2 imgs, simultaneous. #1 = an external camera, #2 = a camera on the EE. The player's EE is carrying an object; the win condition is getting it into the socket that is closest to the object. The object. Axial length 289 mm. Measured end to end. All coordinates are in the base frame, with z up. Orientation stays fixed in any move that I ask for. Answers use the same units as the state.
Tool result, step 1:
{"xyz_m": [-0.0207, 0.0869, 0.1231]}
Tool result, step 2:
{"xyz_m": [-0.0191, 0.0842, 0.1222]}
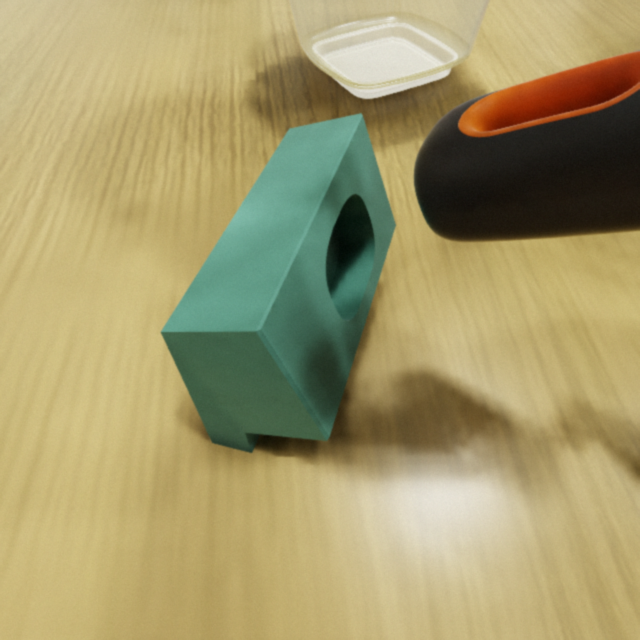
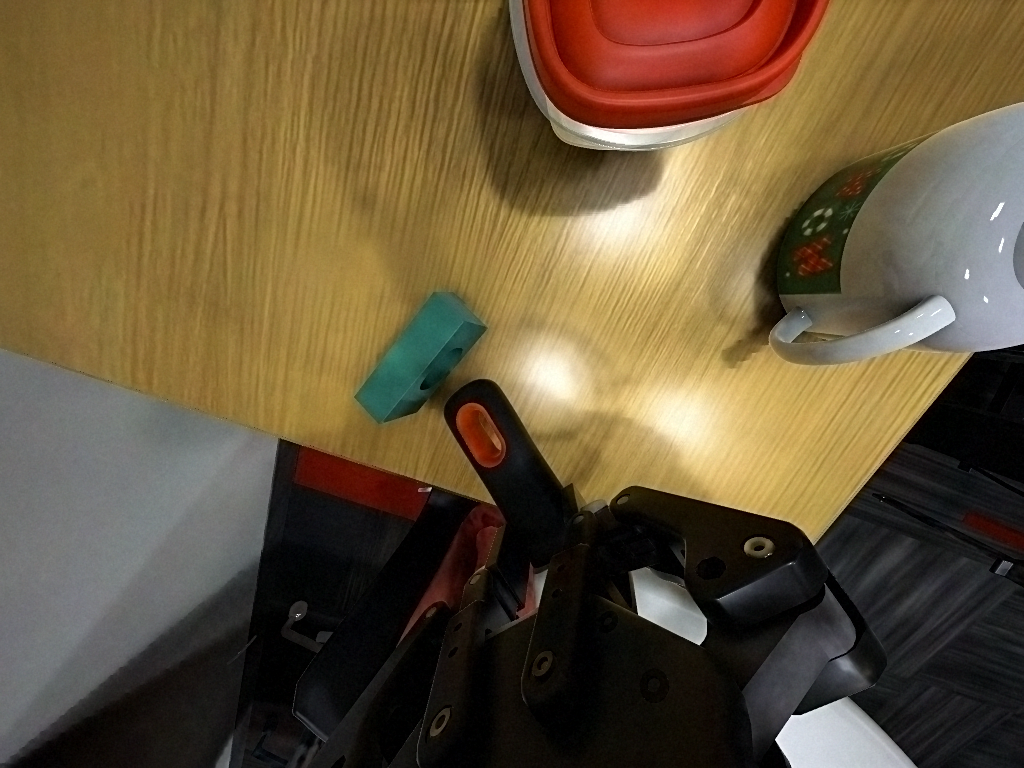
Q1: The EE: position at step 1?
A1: [-0.0207, 0.0869, 0.1231]
